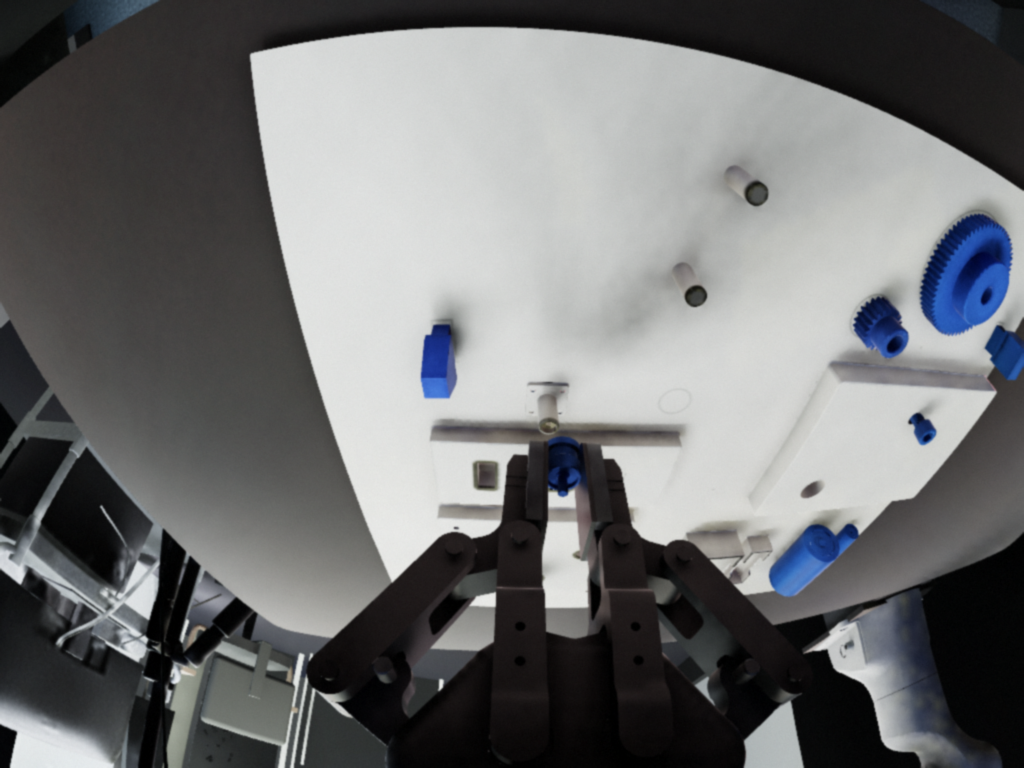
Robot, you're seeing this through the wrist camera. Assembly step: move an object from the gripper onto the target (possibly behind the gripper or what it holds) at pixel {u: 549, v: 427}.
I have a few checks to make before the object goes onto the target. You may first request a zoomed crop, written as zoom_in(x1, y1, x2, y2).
zoom_in(500, 390, 650, 540)
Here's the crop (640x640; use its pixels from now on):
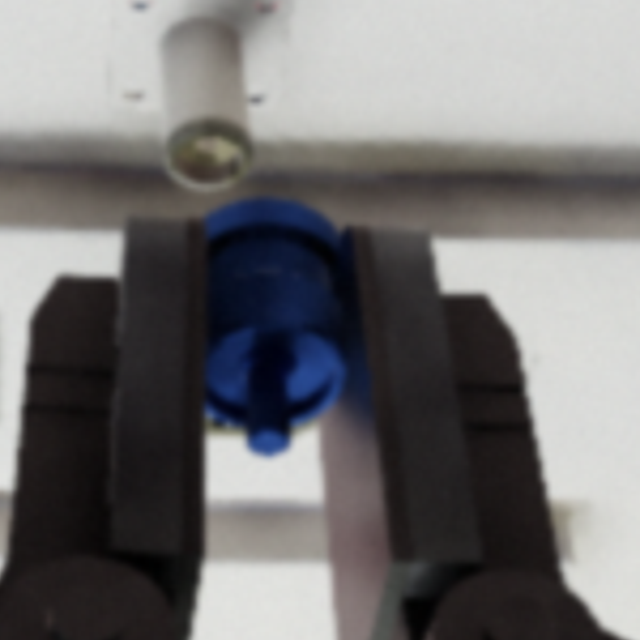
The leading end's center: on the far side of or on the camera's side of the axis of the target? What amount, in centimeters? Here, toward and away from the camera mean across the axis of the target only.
camera's side, 0.31 cm
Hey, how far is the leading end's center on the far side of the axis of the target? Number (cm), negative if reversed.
-0.31
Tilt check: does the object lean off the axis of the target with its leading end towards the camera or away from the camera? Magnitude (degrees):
away, 6 degrees
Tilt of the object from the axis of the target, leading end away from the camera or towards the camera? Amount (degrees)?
away, 6 degrees
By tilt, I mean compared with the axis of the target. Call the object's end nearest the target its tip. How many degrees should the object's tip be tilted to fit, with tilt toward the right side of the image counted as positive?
-2°
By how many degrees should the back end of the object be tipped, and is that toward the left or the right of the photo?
2°, toward the right.
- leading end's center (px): [264, 251]
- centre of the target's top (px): [209, 161]
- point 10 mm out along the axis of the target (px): [214, 243]
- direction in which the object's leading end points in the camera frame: [0.05, -0.59, 0.81]
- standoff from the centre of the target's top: 1.40 cm
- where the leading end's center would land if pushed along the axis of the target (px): [254, 135]
